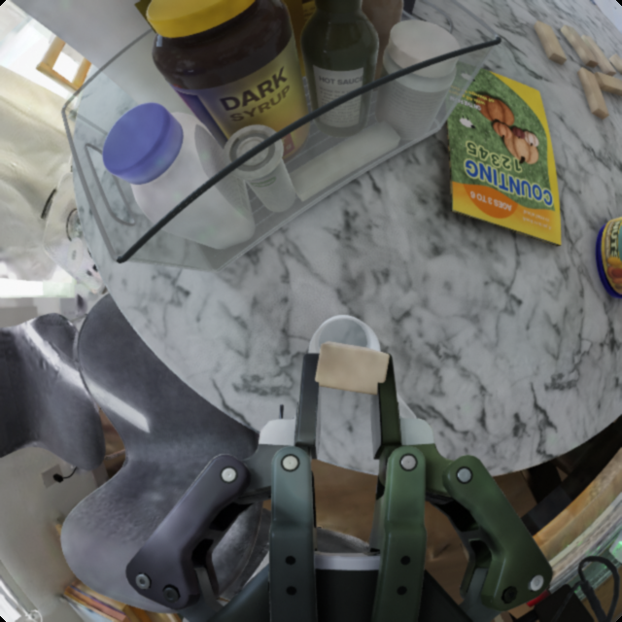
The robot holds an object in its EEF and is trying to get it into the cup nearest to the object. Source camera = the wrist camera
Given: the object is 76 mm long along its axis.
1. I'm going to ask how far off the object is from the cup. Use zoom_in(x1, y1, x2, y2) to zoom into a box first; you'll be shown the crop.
zoom_in(260, 250, 450, 440)
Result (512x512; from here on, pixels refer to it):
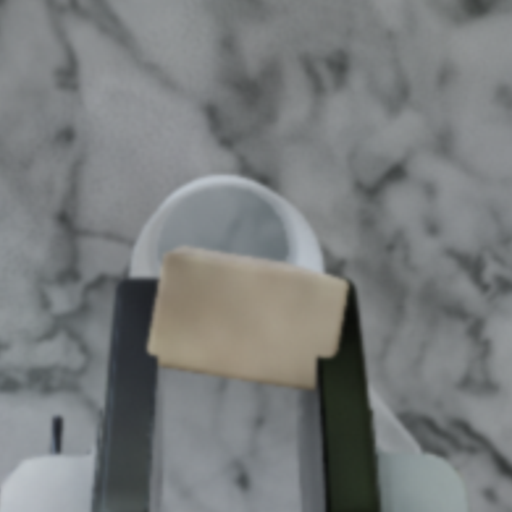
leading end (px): [230, 288]
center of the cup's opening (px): [227, 278]
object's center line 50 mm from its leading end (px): [239, 307]
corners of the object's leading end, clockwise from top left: [181, 245], [290, 263], [278, 330], [169, 312]
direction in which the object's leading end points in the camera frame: [0.08, 0.09, 0.99]
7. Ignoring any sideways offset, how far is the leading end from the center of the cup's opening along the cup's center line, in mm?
Hard to tell from nearly end-on: roughly 3 to 23 mm. A look from the side would settle it.
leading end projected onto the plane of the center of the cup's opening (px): [228, 277]
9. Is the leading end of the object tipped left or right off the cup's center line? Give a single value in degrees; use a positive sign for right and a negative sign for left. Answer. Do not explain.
0
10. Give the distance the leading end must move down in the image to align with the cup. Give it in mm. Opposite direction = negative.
0.4
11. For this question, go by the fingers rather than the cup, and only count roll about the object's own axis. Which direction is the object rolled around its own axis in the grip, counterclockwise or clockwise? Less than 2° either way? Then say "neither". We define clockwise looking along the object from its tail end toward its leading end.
clockwise
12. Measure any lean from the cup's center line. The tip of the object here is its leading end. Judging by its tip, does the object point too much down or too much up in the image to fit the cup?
down
